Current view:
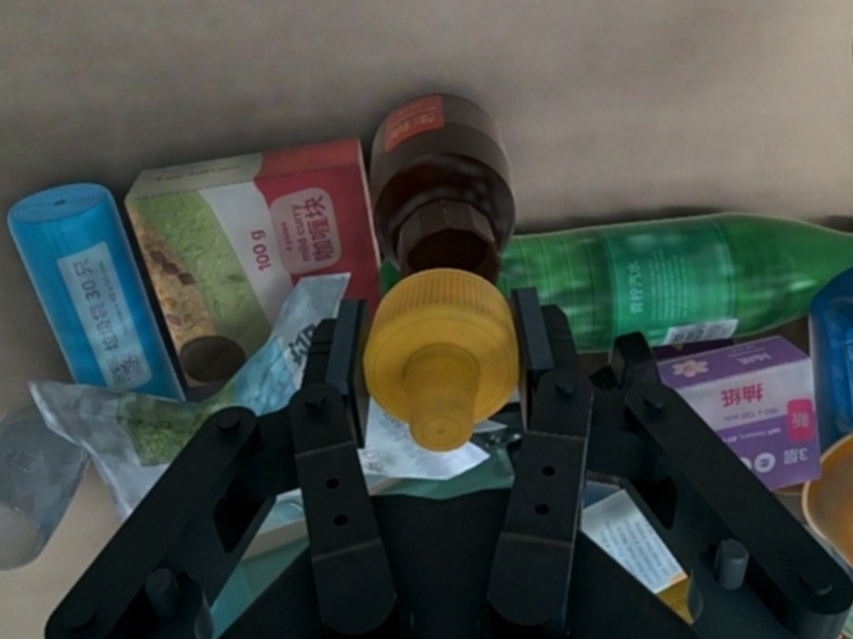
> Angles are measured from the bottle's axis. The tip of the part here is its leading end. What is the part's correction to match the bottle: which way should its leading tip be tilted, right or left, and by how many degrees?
Left, 4.5 degrees
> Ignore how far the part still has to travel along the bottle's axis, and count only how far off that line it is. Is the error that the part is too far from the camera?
No
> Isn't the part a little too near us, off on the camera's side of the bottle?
Yes
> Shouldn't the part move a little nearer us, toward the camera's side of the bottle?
No
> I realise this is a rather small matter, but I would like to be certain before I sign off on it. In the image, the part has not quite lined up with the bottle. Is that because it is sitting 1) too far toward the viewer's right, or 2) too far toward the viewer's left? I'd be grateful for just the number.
2
